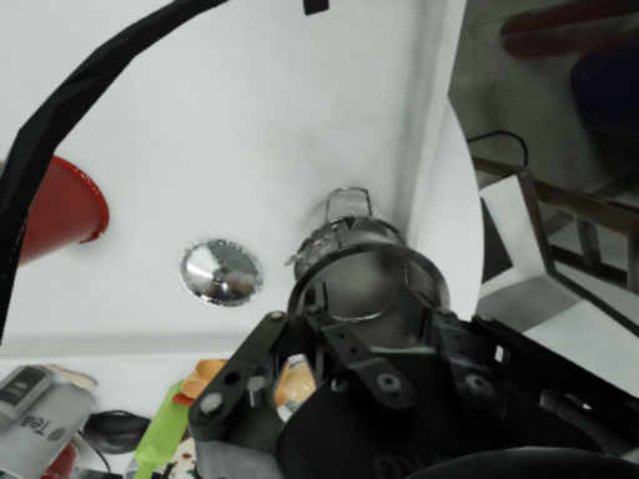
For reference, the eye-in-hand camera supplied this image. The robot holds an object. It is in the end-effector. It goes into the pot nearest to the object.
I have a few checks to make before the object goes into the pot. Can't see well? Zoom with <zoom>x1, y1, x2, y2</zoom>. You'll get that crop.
<zoom>280, 150, 500, 370</zoom>
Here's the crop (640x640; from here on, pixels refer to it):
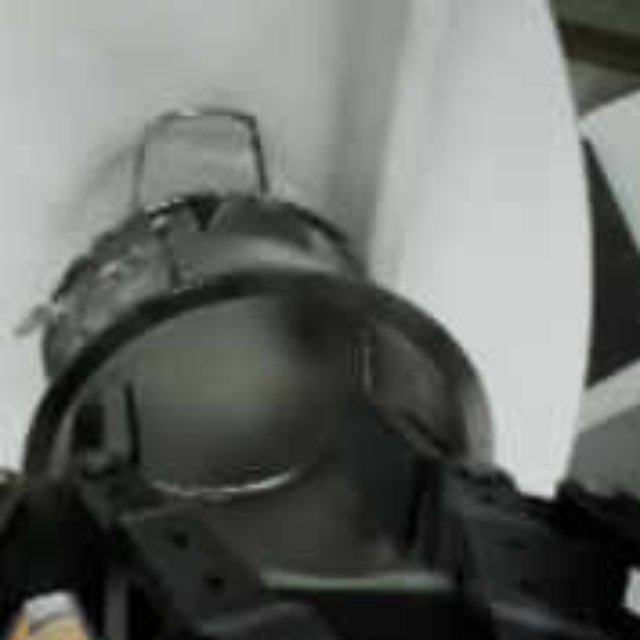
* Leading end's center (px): x=221, y=375
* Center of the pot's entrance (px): x=213, y=354
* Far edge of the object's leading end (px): x=253, y=489
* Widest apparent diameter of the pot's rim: 323 px
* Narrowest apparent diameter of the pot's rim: 267 px
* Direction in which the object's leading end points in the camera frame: [-0.02, -0.37, 0.93]
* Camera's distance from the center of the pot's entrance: 18.7 cm
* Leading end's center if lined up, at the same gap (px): x=215, y=363
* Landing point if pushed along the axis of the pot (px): x=219, y=366

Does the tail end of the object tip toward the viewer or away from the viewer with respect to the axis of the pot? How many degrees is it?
Toward, 4.2 degrees

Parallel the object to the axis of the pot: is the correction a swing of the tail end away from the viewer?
Yes

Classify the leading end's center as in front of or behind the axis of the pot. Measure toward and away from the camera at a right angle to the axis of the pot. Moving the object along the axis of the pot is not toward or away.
Behind

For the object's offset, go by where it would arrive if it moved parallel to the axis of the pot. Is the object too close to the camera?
No.
